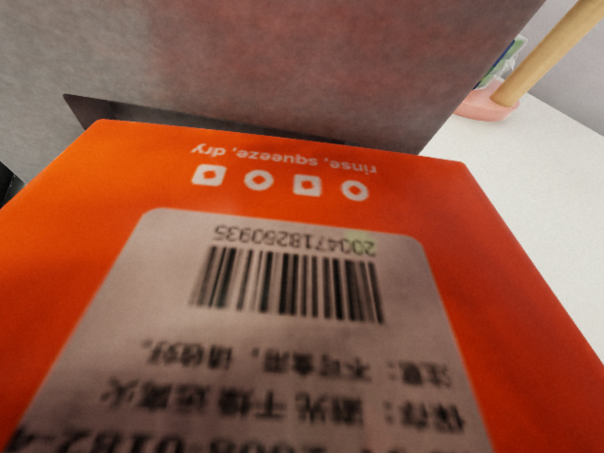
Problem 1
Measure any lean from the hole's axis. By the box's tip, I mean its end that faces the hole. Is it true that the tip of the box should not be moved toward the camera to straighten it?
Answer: No
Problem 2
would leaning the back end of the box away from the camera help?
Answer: yes
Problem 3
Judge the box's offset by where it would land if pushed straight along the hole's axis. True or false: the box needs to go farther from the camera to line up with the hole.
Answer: True
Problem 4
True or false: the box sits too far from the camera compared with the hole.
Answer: False
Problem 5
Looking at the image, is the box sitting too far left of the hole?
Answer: No
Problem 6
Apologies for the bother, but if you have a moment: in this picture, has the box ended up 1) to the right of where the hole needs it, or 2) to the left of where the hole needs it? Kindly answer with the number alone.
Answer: 1
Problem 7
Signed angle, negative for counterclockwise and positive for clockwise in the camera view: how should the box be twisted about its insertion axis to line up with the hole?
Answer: 2°
